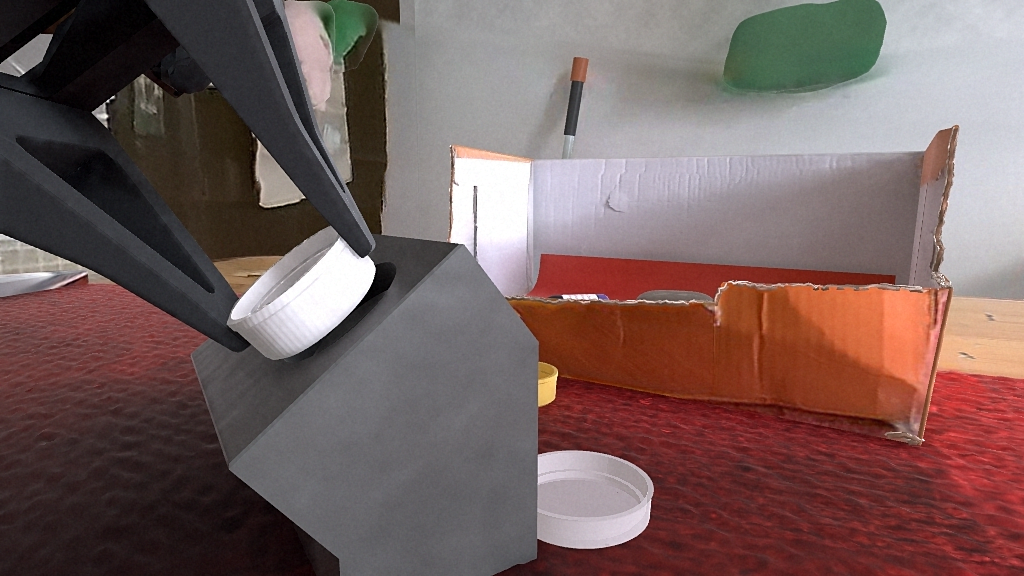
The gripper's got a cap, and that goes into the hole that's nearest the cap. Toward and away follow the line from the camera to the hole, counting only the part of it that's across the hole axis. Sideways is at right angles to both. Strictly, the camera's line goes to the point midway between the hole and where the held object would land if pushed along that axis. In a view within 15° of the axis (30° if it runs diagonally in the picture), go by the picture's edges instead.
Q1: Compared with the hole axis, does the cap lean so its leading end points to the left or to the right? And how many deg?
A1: 0 degrees
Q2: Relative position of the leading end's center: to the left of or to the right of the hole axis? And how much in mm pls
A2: 3.0 mm left
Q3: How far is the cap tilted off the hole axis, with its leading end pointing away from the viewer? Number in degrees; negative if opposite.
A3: 0
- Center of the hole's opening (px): (339, 309)
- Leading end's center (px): (324, 312)
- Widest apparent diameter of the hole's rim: 145 px
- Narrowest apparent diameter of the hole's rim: 41 px
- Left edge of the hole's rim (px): (283, 358)
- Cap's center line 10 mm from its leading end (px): (296, 282)
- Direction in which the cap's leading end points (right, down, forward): [0.55, 0.72, 0.42]
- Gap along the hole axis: 1.7 mm
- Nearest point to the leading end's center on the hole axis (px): (335, 304)
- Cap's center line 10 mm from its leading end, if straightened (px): (296, 282)
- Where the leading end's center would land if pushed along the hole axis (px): (329, 317)
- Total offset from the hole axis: 3.1 mm
